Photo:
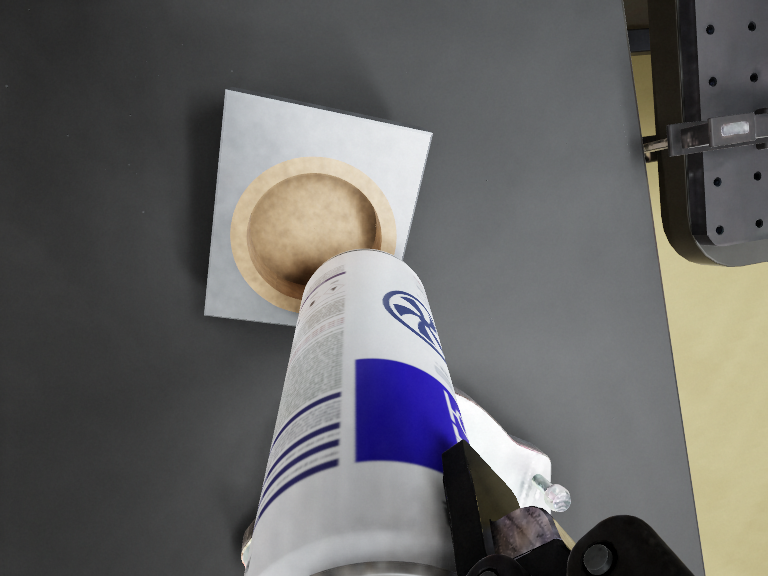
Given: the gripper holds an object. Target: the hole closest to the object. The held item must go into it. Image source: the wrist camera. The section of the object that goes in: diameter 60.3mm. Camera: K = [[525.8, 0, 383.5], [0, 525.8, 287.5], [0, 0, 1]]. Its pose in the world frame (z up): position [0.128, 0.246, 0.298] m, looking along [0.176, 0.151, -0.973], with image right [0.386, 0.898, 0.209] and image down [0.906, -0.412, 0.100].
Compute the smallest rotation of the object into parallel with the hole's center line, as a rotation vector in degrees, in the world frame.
[-5, 1, 1]

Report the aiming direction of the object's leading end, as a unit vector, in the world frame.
[-0.23, 0.26, -0.94]

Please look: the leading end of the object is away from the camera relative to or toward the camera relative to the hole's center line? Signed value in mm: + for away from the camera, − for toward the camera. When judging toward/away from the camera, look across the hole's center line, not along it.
32.8

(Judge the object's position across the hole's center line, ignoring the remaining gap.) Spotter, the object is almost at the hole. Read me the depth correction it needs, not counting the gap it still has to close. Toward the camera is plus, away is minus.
+32.8 mm

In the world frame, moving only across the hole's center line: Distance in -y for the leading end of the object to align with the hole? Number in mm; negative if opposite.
11.0

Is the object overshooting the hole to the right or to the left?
right

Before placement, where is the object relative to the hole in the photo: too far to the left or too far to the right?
It's too far to the right.

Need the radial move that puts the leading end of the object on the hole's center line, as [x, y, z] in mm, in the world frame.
[-35.0, -11.0, 7.2]

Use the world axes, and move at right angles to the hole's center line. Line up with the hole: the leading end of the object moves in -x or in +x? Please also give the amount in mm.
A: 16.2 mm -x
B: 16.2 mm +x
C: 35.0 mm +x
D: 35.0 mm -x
D

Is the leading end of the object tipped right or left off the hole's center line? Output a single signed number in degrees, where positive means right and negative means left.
5

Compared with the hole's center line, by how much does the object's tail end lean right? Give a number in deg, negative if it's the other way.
-5
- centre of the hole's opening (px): (315, 240)
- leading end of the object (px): (364, 304)
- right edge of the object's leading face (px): (423, 295)
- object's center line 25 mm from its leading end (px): (365, 328)
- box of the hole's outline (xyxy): [246, 173, 381, 300]
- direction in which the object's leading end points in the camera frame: [-0.05, -0.41, 0.91]
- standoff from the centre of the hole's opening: 11.2 mm
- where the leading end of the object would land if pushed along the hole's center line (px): (362, 294)
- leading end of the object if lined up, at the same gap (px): (315, 247)
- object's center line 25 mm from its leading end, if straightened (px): (370, 327)
